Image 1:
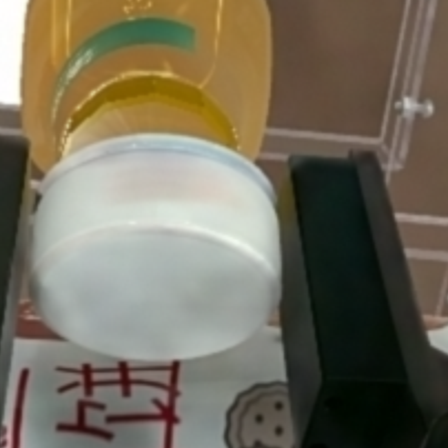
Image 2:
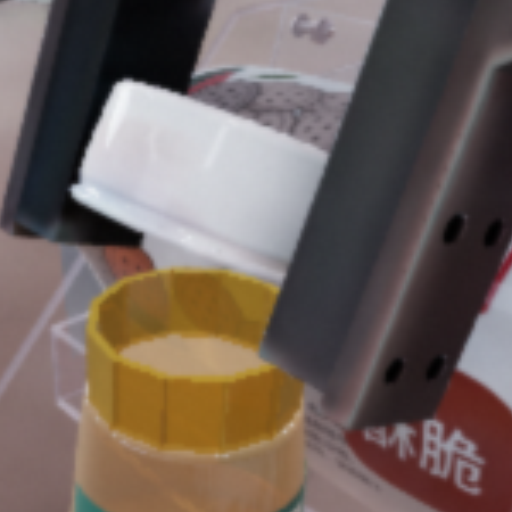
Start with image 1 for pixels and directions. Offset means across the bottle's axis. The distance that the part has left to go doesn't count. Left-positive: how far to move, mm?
0.7 mm
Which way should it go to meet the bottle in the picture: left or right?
Left
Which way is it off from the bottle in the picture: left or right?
Right
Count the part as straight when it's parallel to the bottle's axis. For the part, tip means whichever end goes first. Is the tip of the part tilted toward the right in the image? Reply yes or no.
yes
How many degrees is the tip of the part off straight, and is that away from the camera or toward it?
30°, toward the camera
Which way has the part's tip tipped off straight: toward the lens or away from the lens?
Toward the lens, by 30°.
